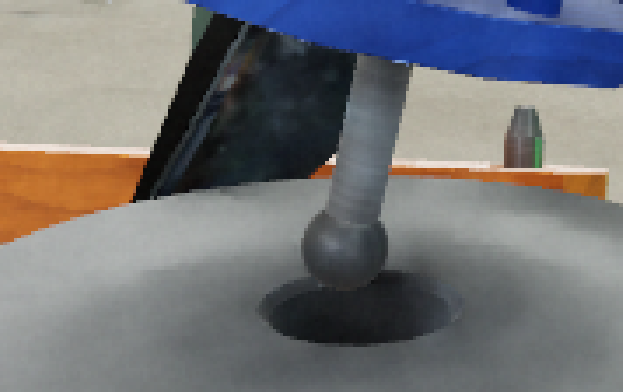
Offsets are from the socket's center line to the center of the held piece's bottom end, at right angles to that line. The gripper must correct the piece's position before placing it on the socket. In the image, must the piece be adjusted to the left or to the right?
To the right
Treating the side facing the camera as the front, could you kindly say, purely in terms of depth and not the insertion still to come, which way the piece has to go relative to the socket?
Toward the front
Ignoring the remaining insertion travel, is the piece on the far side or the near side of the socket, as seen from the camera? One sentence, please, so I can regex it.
It is on the far side.
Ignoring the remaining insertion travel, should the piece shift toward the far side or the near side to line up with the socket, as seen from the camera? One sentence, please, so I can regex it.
It should shift toward the near side.
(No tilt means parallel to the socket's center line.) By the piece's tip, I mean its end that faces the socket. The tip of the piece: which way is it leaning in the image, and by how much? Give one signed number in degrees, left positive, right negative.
12°
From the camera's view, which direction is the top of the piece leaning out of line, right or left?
Right
